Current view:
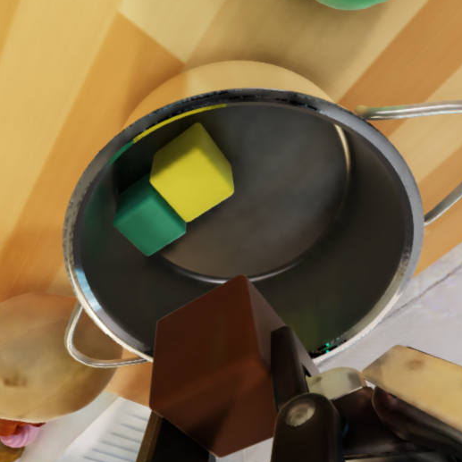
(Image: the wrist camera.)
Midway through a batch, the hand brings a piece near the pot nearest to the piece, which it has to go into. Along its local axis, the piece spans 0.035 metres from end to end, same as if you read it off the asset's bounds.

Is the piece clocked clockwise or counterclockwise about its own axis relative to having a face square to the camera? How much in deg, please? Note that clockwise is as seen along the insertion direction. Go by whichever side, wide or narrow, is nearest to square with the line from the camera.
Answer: 29° counterclockwise
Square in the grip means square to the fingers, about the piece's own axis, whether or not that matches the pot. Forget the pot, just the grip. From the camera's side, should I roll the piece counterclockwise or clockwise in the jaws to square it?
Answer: clockwise
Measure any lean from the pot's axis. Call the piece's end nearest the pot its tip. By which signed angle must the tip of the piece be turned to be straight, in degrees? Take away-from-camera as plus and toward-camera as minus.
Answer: -3°
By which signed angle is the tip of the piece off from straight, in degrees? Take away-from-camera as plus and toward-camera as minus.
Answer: +3°
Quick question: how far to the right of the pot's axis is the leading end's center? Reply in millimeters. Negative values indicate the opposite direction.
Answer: -7
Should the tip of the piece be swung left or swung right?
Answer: It should be swung right.
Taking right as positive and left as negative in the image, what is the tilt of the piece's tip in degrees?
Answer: -2°
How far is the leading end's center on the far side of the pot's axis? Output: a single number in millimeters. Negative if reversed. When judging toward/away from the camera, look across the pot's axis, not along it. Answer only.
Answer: 5
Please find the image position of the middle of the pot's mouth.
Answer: x=241, y=275
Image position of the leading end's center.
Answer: x=226, y=327
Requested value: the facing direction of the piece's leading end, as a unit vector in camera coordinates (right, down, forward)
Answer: [-0.04, -0.62, 0.78]
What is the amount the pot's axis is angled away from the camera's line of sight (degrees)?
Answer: 40
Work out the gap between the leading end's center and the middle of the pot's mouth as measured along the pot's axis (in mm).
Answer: 21
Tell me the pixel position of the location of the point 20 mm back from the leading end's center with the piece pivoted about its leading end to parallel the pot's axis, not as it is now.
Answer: x=229, y=375
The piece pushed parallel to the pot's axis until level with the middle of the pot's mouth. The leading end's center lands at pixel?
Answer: x=224, y=286
